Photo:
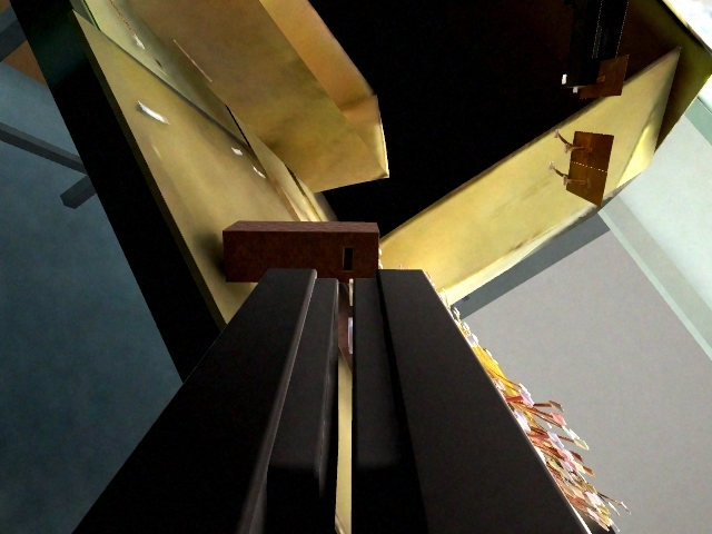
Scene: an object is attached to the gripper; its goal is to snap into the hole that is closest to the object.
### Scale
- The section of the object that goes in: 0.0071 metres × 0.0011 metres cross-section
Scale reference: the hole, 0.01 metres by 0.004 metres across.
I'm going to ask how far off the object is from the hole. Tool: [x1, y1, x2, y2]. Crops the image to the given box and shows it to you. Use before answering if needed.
[280, 220, 420, 360]
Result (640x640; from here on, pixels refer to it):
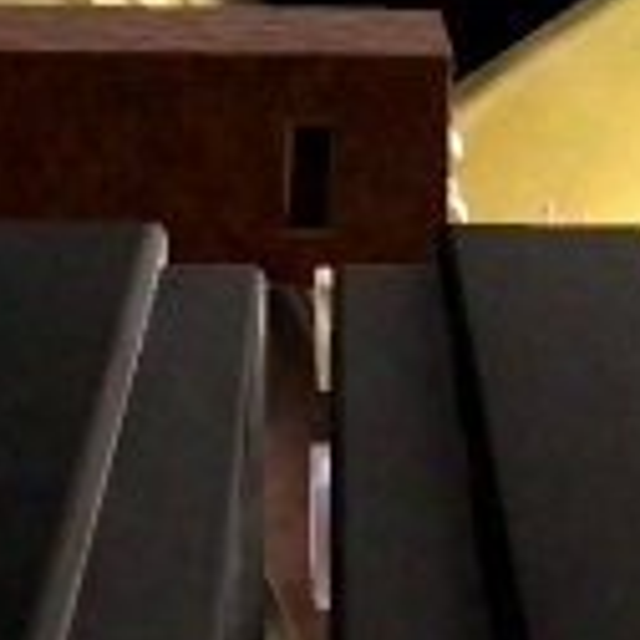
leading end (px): (323, 314)
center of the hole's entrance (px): (307, 177)
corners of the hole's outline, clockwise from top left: (286, 125), (328, 125), (327, 228), (286, 227)
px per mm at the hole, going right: 10.5

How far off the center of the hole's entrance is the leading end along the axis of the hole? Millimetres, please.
Can't tell exactly from nearly end-on: probably 43 to 63 mm. A side view would settle it.
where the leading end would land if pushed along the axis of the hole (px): (328, 159)

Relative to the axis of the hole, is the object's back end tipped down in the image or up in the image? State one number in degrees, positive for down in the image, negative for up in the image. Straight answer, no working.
-0.4

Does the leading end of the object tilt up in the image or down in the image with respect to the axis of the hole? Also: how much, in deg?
0.4 deg down

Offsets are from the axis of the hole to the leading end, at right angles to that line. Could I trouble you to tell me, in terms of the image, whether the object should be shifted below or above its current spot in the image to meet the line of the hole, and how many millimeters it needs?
Below, 1.7 mm

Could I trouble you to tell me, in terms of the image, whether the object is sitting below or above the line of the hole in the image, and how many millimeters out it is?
Above, 1.7 mm

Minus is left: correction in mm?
-2.0 mm

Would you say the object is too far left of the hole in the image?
No
